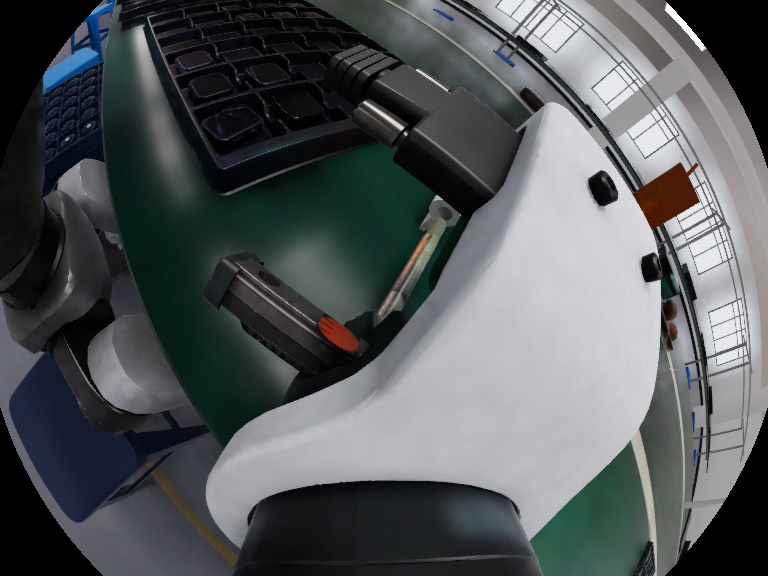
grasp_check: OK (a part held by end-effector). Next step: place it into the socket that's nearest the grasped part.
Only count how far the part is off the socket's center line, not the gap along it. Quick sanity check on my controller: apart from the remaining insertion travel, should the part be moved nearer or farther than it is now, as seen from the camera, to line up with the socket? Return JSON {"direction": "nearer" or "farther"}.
{"direction": "farther"}
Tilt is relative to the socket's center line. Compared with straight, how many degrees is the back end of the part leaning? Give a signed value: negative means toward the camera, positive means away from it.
+5°
